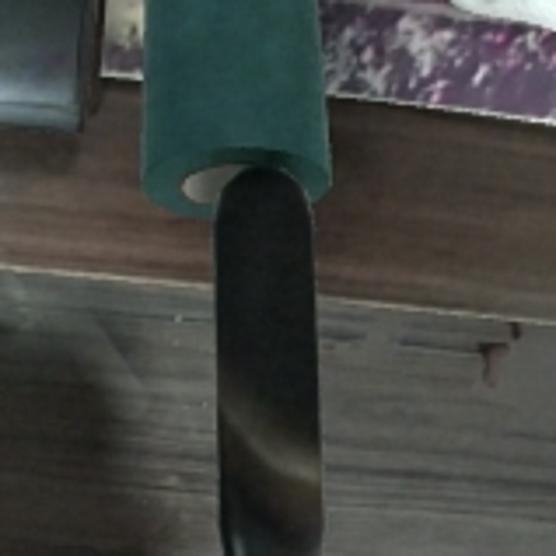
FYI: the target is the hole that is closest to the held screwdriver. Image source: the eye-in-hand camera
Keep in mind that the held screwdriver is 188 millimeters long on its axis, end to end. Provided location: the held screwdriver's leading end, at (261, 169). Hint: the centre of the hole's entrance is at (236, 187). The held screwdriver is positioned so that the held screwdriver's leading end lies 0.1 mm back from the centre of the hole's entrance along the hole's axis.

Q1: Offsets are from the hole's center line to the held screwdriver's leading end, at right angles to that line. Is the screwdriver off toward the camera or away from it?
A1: toward
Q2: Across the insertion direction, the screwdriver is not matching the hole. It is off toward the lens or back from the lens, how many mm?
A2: Toward the lens, 8.3 mm.
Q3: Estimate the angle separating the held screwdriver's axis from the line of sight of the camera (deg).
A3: 68
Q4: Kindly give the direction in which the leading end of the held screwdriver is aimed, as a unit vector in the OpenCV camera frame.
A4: [-0.02, -0.98, 0.20]
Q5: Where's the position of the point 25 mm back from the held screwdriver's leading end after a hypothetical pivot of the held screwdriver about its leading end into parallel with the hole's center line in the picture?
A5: (266, 300)
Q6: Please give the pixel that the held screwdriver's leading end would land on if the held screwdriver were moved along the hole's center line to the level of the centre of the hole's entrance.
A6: (261, 168)
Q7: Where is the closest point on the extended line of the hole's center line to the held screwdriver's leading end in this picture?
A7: (236, 187)
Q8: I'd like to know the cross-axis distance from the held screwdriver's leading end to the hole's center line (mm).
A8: 9.5
